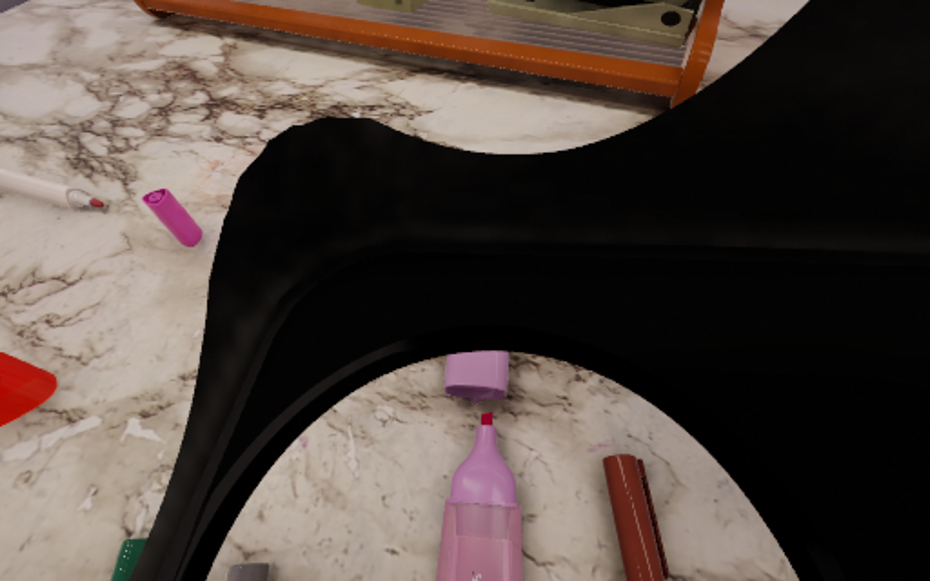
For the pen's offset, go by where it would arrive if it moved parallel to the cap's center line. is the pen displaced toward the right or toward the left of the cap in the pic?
toward the right
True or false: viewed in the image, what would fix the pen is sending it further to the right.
False
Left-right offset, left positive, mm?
-5.0 mm
